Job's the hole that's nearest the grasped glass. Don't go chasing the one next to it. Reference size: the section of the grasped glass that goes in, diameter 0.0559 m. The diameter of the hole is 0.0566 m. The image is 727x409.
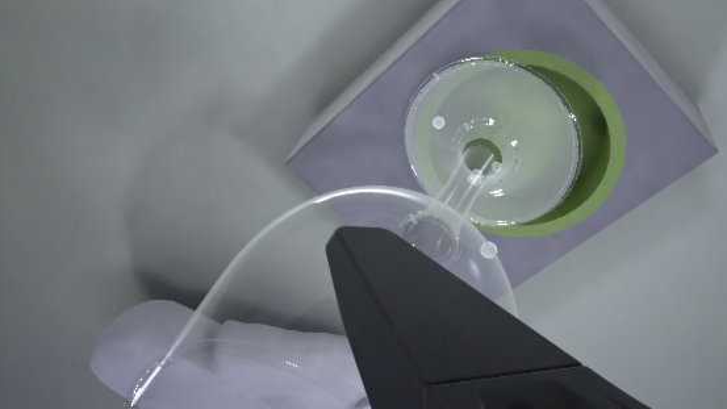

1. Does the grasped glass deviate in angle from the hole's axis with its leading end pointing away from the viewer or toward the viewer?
away
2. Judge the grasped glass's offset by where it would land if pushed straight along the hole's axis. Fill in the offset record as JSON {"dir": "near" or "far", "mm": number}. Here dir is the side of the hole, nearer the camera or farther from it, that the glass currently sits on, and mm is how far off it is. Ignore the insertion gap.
{"dir": "near", "mm": 3}
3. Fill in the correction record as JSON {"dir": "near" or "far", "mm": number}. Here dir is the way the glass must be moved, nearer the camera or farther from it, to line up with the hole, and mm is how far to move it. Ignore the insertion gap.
{"dir": "far", "mm": 3}
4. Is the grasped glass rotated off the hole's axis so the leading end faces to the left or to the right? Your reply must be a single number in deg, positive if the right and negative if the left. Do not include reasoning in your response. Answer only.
9
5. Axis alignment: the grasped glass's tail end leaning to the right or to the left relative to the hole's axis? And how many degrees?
9° left
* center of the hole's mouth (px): [518, 149]
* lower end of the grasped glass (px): [490, 144]
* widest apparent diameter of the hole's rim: 181 px
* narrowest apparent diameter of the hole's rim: 160 px
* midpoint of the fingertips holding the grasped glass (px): [281, 347]
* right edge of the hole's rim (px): [609, 160]
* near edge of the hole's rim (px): [529, 64]
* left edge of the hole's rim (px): [429, 138]
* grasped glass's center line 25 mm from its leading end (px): [470, 175]
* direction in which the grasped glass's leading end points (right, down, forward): [0.31, -0.38, 0.87]
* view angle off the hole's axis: 26°
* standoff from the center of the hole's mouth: 6 mm
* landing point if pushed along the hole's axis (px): [491, 136]
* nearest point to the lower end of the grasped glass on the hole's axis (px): [517, 157]
